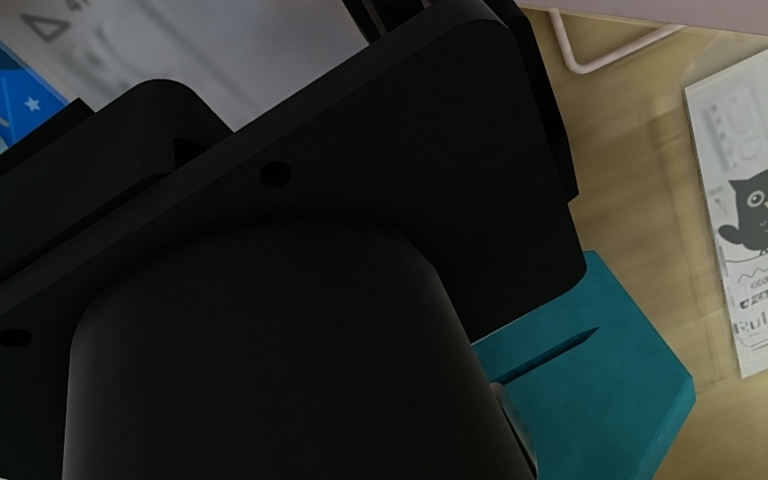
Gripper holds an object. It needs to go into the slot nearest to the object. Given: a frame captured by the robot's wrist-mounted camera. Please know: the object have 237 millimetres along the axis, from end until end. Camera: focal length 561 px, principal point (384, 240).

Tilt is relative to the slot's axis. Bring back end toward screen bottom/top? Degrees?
Toward screen bottom, 8°
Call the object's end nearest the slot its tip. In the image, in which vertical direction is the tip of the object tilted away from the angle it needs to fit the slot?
Down
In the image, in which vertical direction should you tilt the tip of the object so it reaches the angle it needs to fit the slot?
Up
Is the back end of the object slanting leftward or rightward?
It slants leftward.
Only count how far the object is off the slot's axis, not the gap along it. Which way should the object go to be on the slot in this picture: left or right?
right
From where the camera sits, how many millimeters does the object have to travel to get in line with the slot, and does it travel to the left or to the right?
21.8 mm, to the right
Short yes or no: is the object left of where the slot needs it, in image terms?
Yes
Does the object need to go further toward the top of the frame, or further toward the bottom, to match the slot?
Further toward the bottom
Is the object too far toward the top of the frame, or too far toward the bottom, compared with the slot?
Too far toward the top
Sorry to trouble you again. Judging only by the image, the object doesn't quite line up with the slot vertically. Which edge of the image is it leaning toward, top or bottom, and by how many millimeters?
Top, 14.9 mm
